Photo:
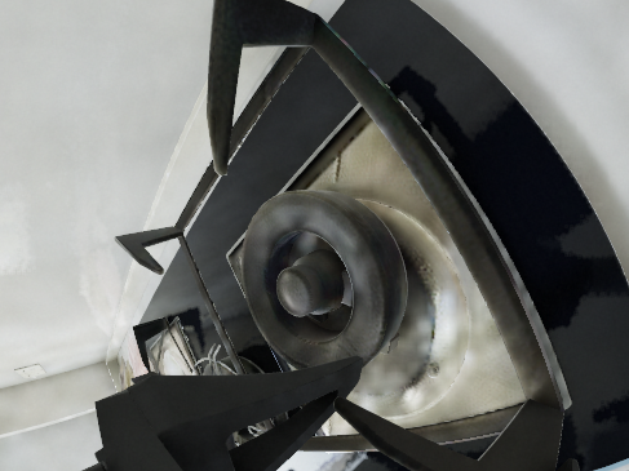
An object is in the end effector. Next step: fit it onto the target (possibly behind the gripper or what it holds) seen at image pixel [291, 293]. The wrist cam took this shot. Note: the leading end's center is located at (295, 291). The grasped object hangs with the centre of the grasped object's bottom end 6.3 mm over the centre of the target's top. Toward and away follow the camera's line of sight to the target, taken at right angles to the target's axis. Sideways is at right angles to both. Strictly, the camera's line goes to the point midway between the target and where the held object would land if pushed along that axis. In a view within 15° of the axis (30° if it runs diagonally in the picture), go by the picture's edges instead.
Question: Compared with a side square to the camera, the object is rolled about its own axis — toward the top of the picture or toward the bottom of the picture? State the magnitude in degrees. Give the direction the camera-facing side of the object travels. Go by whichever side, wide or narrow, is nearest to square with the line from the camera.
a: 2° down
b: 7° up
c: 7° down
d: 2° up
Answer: b
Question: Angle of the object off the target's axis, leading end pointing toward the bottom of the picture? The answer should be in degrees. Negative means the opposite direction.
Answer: -1
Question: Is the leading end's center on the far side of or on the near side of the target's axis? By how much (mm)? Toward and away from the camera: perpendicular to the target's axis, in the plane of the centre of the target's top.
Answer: 10.7 mm to the near side
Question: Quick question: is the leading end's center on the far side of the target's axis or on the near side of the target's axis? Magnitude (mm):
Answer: 10.7 mm to the near side
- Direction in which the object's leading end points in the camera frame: [0.73, -0.17, 0.67]
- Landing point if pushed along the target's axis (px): (302, 288)
